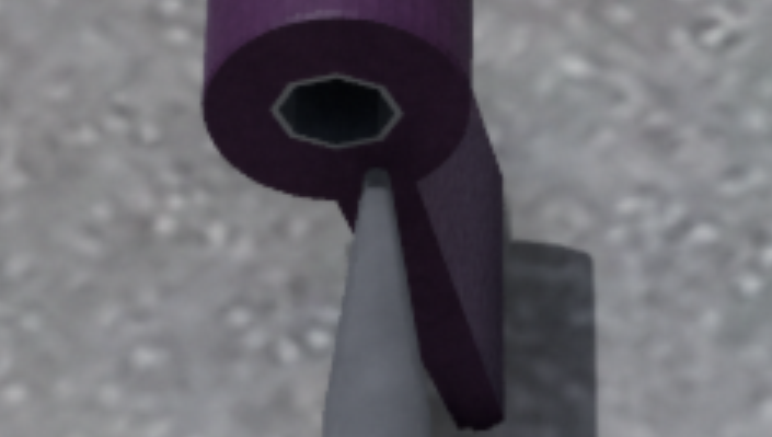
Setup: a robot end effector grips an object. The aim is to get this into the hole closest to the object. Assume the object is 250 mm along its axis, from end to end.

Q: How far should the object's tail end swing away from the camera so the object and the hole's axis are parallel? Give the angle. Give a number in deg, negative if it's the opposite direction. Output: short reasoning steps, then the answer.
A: If it were straight, the object would be seen about 48° from end-on
It's seen about 44° from end-on
Its tail end leans 48 - 44 = 4° towards the camera, so its leading end points away from the camera
Answer: 4
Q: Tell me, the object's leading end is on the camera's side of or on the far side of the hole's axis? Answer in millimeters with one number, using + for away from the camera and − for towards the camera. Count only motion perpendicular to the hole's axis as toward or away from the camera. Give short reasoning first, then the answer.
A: Leading end at (376, 176), hole at (336, 111)
Gap along the axis ≈ 0.9 mm
Pushed straight in, it lands at (376, 168)
Its miss has a component of 56.6 px away from the camera
Scale that way ≈ 8.78 px/mm
Offset = 56.6 / 8.78 = 6.4 mm
Answer: 6.4
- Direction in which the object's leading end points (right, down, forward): [0.06, -0.82, 0.58]
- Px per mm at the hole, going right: 13.0
